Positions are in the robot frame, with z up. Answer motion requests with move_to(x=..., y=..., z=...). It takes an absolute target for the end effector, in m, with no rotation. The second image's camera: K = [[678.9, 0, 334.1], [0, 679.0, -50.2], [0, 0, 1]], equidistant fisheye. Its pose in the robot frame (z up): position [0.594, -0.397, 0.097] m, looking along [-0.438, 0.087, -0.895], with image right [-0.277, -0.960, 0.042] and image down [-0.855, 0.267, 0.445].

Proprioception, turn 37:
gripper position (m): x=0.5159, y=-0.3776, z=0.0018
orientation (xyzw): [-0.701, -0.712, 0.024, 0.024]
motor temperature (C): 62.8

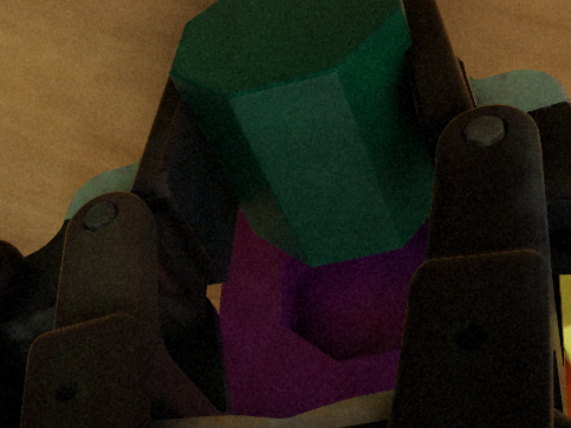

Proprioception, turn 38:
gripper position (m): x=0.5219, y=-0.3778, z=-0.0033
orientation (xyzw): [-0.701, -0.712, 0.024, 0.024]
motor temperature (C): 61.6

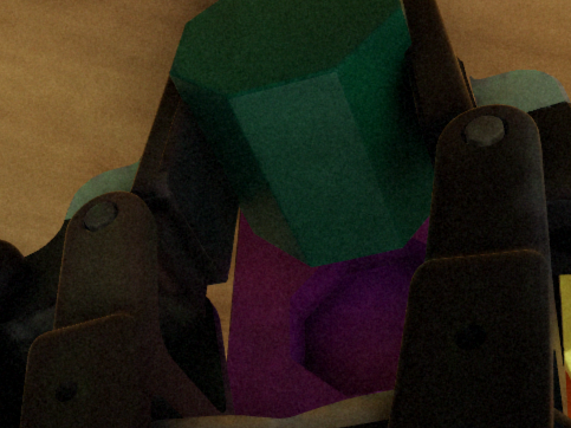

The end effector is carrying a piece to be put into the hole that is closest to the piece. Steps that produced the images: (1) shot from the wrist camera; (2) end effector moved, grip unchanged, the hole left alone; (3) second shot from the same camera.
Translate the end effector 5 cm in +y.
move_to(x=0.5219, y=-0.3278, z=-0.0033)
